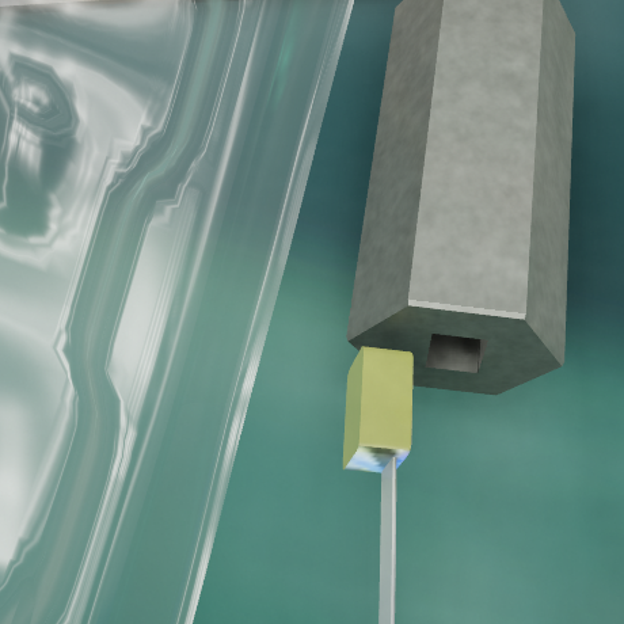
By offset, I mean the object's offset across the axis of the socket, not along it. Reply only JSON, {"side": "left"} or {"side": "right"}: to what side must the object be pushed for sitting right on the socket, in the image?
{"side": "right"}
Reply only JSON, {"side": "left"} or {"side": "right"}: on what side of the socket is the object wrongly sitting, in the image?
{"side": "left"}
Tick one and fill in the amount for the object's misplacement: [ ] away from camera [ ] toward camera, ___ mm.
Toward camera, 3.3 mm
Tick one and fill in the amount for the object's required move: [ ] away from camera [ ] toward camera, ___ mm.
Away from camera, 3.3 mm
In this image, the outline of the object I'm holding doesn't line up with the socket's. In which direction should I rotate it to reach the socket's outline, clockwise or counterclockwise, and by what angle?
Counterclockwise, 11°.
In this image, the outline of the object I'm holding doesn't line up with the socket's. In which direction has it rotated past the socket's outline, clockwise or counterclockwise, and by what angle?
Clockwise, 11°.
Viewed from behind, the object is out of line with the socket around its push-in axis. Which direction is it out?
Clockwise
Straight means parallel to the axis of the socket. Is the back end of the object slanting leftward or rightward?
It slants rightward.
